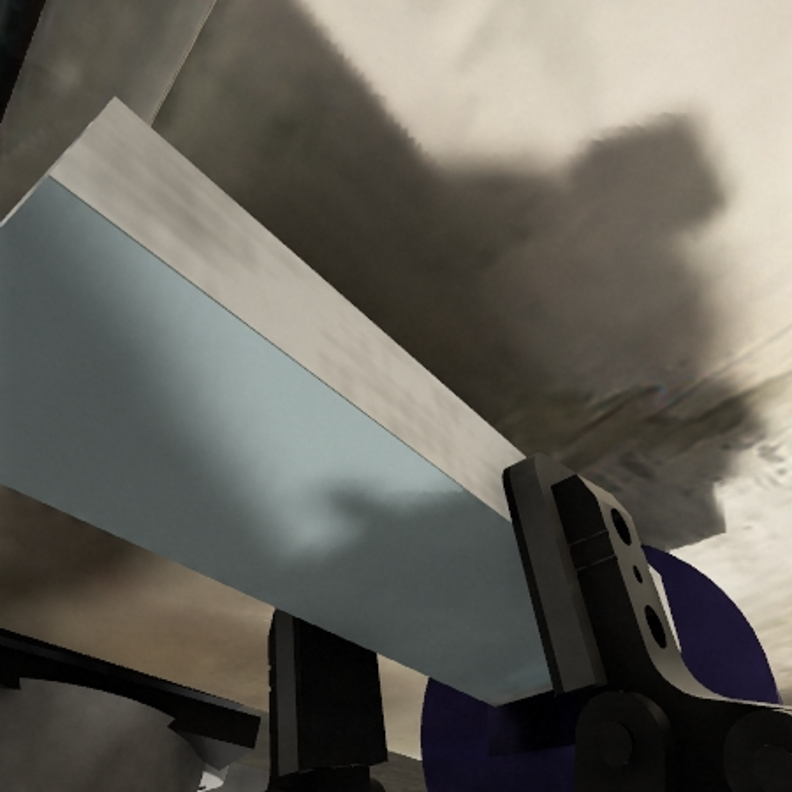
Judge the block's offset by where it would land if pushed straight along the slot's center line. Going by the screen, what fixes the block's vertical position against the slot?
Bring it lower
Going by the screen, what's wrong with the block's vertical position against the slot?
It's high
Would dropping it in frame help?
Yes
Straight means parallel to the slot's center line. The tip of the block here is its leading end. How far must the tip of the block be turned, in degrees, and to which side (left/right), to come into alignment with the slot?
12 degrees, left
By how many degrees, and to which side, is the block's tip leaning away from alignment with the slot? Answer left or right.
12 degrees, right
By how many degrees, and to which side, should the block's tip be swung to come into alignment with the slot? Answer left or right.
12 degrees, left
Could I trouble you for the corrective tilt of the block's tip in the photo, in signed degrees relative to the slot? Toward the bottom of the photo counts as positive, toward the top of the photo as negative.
+4°
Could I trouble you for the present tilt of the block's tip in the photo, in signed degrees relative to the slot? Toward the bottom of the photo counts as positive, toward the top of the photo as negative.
-4°
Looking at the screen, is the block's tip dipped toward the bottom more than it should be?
No
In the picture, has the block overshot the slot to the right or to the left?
It has overshot to the right.
